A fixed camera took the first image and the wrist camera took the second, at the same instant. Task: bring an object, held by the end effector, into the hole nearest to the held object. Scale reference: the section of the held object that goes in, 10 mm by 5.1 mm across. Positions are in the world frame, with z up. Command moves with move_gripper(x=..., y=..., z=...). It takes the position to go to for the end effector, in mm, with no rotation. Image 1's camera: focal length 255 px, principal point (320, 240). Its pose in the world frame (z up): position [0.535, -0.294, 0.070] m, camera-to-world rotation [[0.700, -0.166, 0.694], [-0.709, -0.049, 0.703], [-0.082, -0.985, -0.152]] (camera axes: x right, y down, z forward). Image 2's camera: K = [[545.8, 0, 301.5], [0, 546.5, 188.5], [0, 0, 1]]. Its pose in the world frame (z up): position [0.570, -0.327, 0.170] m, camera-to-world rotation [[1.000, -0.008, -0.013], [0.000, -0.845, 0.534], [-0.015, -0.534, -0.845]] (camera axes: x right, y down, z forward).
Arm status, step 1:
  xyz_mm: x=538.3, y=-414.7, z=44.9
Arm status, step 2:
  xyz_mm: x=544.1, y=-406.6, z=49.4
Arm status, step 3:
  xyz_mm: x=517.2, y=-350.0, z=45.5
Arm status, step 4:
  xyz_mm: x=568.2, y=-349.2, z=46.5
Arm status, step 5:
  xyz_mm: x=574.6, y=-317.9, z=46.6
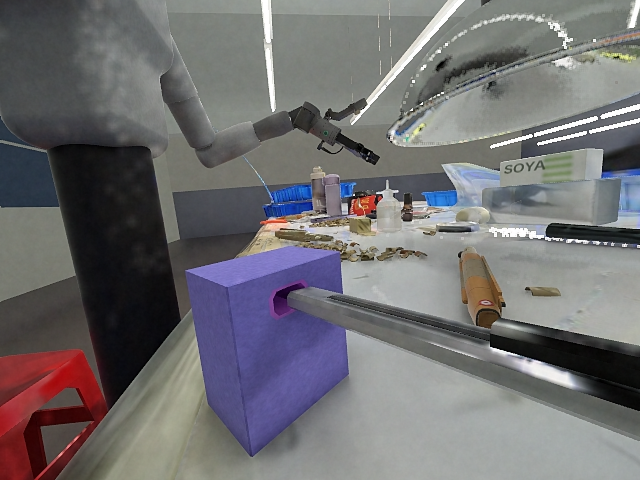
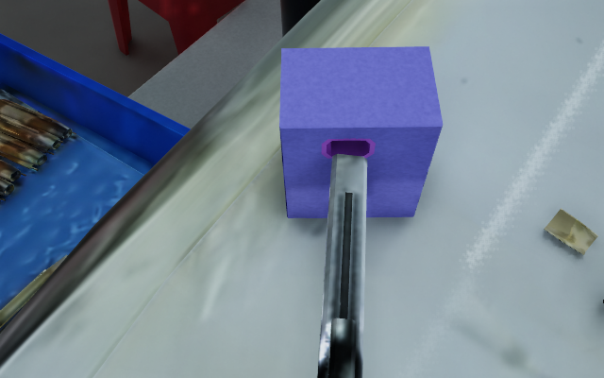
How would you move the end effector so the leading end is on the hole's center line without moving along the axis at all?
move_gripper(x=574.6, y=-317.9, z=45.0)
